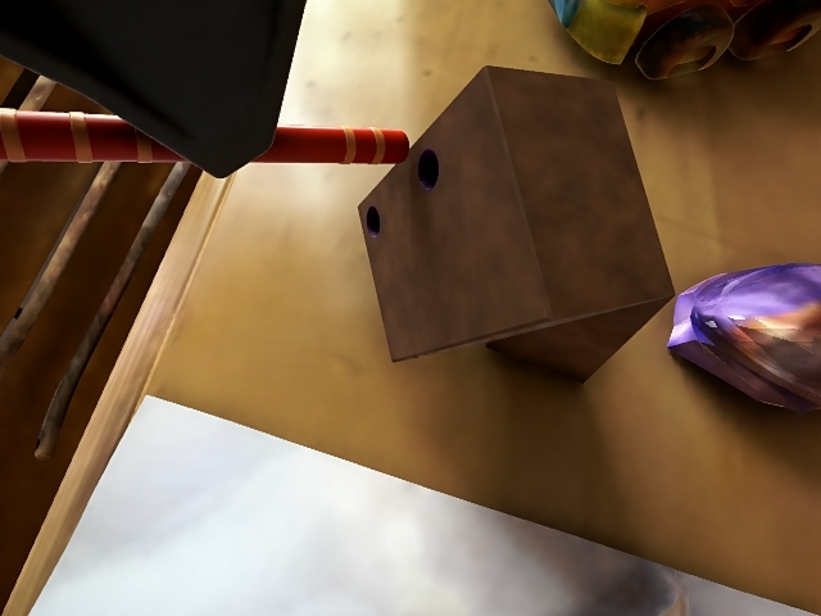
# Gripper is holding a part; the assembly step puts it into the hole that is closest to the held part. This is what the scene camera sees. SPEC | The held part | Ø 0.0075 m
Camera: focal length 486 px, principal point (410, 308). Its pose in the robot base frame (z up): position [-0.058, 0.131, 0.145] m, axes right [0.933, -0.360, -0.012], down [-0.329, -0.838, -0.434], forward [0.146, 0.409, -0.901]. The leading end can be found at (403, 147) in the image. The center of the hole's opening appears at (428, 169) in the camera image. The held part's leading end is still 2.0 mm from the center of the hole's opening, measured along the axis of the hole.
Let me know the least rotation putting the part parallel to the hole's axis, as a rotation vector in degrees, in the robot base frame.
[-1, -2, -2]
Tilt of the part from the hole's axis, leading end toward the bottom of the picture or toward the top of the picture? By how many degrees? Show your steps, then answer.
Leading end at (403, 147)
50 mm back along its center line: (154, 140)
If it were straight, that would be at (153, 142)
The difference has a component of 1.7 px toward the top of the picture
At about 6.19 px/mm, that's 1.7 / 6.19 = 0.3 mm
Its back end leans asin(0.3 / 50) = 0° that way
So: 0°
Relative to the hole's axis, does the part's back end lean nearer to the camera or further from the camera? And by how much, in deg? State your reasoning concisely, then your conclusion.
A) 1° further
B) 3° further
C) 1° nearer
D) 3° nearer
If it were straight, the part would be seen about 61° from end-on
It's seen about 58° from end-on
Its back end leans 61 - 58 = 3° nearer to the camera, so its leading end points further from the camera
So: D
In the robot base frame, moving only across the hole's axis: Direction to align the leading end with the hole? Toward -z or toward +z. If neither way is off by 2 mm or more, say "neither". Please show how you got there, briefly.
Move toward the bottom of the picture ≈ 4.7 mm, along [-0.28, -0.68, -0.68]
Move further from the camera ≈ -7.4 mm, along [-0.26, 0.73, -0.63]
z: 4.7 × -0.68 + -7.4 × -0.63 = 1.5 mm
So: neither
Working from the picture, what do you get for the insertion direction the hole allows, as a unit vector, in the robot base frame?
[0.93, 0.00, -0.38]
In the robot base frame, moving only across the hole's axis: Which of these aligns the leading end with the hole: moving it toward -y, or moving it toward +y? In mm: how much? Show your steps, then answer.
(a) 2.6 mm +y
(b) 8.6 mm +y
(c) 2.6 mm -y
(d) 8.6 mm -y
Move toward the bottom of the picture ≈ 4.7 mm, along [-0.28, -0.68, -0.68]
Move further from the camera ≈ -7.4 mm, along [-0.26, 0.73, -0.63]
y: 4.7 × -0.68 + -7.4 × 0.73 = -8.6 mm
So: d
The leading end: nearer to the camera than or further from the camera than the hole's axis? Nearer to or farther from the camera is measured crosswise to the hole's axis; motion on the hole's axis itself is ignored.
Further
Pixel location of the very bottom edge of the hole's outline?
(427, 189)
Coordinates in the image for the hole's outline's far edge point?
(418, 169)
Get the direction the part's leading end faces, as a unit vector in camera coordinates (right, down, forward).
[0.84, -0.15, 0.52]
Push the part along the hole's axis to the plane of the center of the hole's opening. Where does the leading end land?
(411, 147)
